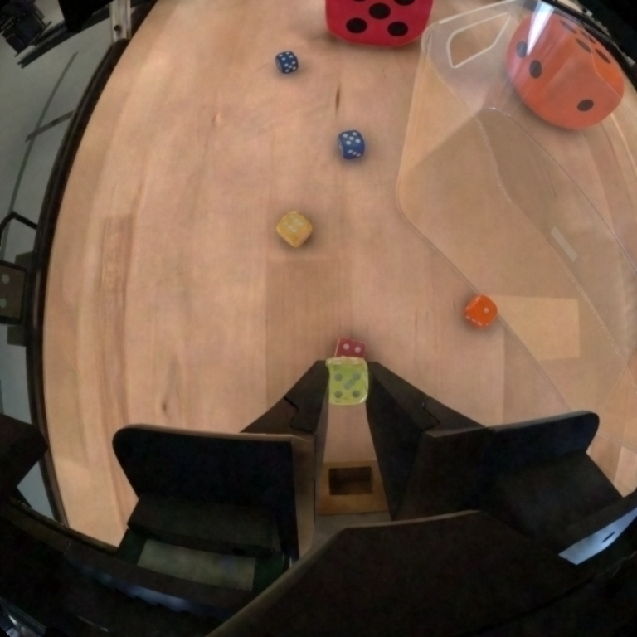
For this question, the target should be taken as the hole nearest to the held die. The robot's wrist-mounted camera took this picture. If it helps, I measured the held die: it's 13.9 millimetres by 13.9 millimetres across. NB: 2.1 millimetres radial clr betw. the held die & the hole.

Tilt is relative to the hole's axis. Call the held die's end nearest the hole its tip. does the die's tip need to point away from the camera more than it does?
yes

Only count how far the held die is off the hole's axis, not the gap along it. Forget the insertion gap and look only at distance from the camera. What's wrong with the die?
Too far from the camera.

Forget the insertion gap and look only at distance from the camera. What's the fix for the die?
Move it toward the camera.

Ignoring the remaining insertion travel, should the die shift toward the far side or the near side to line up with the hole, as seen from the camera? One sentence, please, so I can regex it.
It should shift toward the near side.

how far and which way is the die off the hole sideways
2 mm left

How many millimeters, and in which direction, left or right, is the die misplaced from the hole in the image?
2 mm, left

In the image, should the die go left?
No
